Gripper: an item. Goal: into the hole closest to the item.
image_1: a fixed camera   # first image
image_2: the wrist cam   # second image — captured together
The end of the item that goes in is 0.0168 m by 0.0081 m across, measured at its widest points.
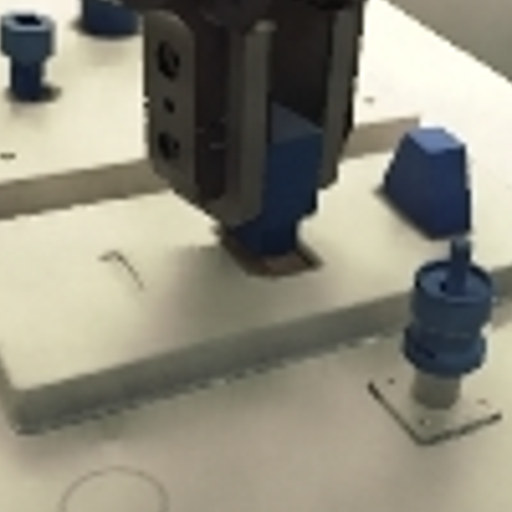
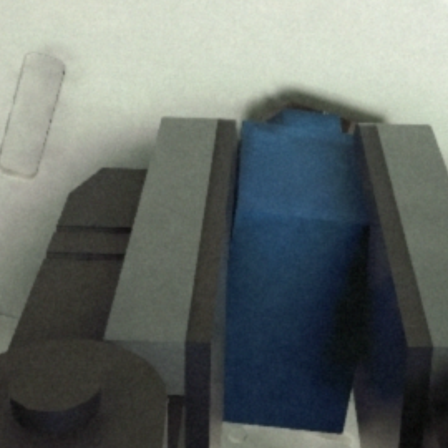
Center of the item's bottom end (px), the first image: (256, 237)
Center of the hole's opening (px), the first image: (263, 244)
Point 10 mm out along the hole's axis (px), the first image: (266, 199)
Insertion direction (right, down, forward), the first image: [-0.10, 0.84, 0.54]
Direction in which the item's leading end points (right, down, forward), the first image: [-0.09, 0.85, 0.53]
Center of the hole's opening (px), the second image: (292, 193)
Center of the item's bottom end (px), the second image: (290, 181)
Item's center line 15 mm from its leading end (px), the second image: (291, 256)
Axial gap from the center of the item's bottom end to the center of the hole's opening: 0.7 mm
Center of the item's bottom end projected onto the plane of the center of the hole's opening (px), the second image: (290, 178)
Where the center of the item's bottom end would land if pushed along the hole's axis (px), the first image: (256, 240)
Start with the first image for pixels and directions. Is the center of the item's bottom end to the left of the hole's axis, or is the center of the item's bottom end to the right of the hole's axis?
Left
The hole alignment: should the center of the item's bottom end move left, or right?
Right
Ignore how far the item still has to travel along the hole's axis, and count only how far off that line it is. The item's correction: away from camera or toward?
Toward the camera.
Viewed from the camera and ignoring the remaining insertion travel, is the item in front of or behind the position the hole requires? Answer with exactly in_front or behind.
behind
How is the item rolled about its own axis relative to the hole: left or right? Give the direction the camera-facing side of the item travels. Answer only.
Right
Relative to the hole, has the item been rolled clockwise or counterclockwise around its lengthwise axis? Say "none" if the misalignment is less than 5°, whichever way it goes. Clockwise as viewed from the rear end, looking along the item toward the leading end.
Counterclockwise
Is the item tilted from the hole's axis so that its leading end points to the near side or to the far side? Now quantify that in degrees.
0.7° to the near side
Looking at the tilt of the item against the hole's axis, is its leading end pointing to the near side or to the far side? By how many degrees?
0.7° to the near side
